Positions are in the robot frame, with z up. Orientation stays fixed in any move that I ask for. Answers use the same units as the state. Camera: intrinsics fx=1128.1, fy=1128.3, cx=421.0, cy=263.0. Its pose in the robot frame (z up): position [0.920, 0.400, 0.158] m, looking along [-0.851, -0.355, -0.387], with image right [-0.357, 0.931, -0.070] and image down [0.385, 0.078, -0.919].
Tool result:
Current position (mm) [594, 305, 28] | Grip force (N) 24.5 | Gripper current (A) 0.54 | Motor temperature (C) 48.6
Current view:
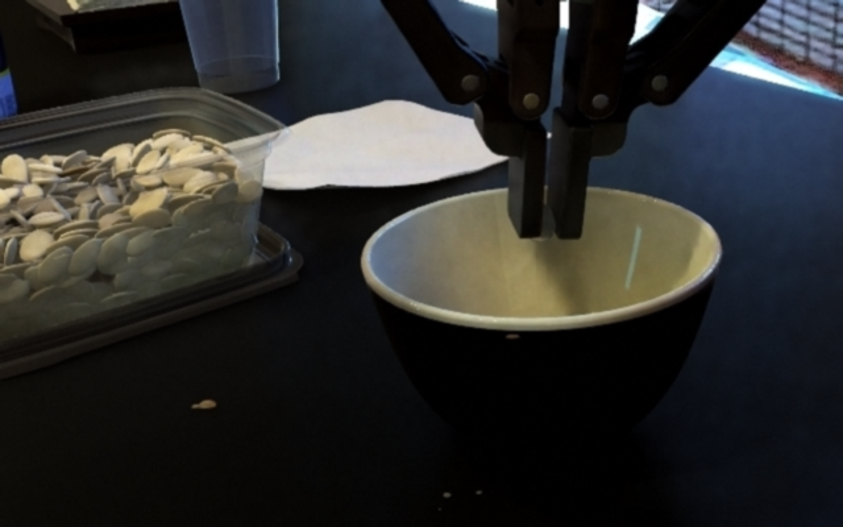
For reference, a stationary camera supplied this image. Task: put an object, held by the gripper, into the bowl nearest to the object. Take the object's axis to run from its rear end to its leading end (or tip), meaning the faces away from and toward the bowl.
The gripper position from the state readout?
[594, 305, 28]
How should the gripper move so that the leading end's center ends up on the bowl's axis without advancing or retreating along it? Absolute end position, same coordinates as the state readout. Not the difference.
[595, 305, 28]
